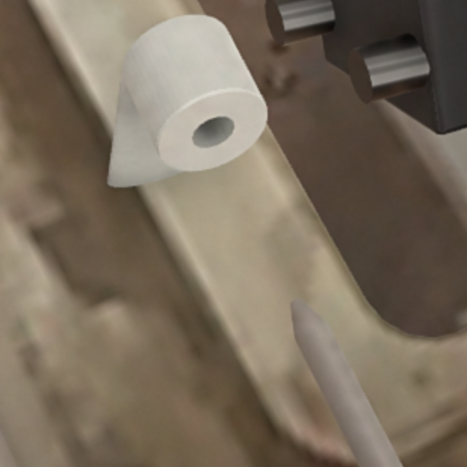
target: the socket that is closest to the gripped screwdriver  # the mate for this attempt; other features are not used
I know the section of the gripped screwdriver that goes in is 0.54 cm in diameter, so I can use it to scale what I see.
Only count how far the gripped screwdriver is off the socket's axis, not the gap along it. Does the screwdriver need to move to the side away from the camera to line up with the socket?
No

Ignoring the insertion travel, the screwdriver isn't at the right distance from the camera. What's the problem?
It's too far from the camera.
